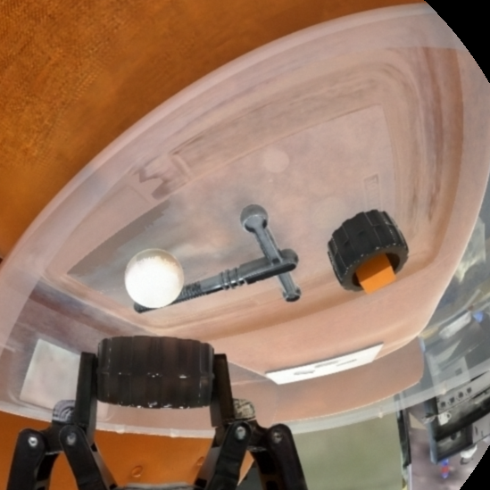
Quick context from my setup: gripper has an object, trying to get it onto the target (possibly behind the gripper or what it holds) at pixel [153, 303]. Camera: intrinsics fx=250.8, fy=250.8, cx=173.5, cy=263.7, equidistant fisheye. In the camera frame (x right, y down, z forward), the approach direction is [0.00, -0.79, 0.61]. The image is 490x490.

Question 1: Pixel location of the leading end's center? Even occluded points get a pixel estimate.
(156, 347)
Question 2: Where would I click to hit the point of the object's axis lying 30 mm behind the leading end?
(154, 402)
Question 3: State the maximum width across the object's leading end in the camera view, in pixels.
115 px
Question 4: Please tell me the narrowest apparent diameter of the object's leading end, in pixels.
21 px
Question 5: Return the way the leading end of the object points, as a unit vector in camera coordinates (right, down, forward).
[0.02, -0.87, 0.49]
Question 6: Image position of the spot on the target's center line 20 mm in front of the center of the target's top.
(151, 336)
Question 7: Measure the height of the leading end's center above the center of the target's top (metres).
0.026 m
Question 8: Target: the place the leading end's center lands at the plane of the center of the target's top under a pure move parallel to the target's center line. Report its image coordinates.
(157, 304)
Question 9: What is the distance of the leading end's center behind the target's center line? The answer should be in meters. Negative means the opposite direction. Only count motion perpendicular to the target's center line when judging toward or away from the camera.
0.001
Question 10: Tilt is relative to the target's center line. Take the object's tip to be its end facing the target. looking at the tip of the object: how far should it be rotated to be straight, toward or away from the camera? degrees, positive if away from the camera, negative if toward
+9°
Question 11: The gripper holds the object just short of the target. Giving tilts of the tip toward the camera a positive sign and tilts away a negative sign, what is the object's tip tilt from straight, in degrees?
+9°
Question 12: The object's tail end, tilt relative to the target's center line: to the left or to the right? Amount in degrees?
Left, 1°
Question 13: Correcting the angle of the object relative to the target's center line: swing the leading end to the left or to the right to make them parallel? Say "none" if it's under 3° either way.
none
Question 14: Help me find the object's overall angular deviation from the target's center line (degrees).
9°
